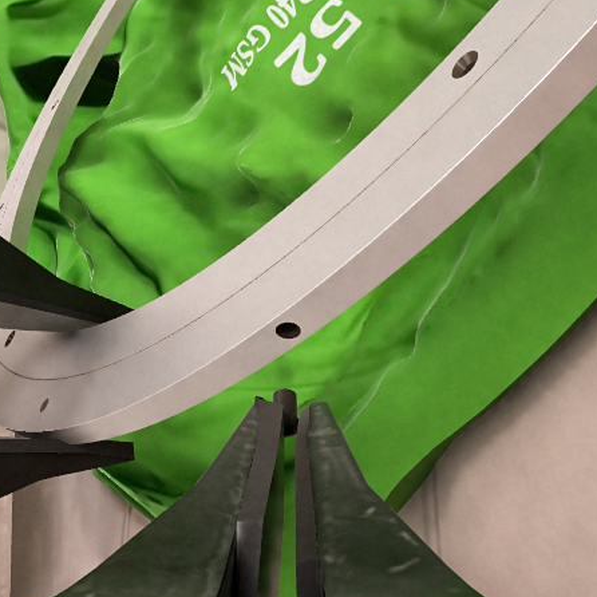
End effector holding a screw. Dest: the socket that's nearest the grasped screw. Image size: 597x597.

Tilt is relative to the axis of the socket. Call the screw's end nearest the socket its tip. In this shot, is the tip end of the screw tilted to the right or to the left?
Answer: It's tilted to the left.

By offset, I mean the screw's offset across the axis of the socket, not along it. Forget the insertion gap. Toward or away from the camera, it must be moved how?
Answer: Toward the camera

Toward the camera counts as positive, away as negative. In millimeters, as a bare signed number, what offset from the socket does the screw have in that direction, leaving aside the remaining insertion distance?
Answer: -7
